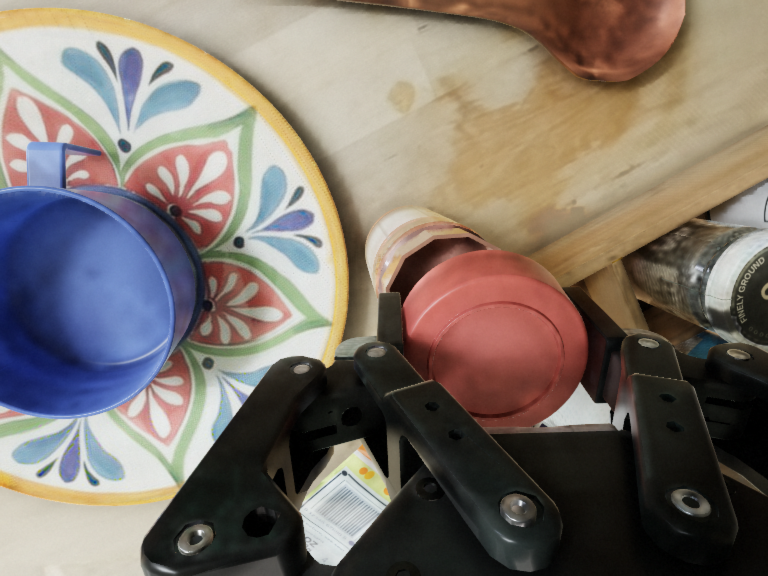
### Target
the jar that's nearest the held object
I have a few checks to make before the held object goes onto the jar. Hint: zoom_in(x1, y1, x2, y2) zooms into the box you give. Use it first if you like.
zoom_in(300, 140, 640, 480)
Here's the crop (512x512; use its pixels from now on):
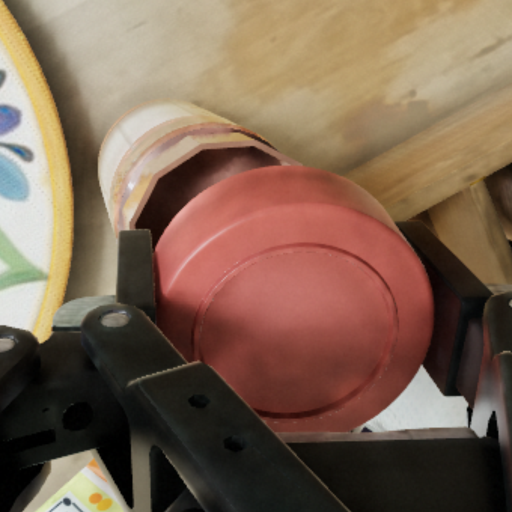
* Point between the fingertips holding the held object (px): (263, 257)
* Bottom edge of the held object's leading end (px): (265, 394)
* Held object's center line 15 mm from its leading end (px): (290, 323)
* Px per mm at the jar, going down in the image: 4.0
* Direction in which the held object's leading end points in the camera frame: [0.00, -0.39, 0.92]
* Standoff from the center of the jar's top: 1.83 cm
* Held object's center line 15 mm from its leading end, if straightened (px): (298, 311)
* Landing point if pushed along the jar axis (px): (252, 263)
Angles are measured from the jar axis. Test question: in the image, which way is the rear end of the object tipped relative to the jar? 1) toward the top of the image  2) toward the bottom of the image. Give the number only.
2
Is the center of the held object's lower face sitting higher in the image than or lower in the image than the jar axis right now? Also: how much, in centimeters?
0.57 cm lower
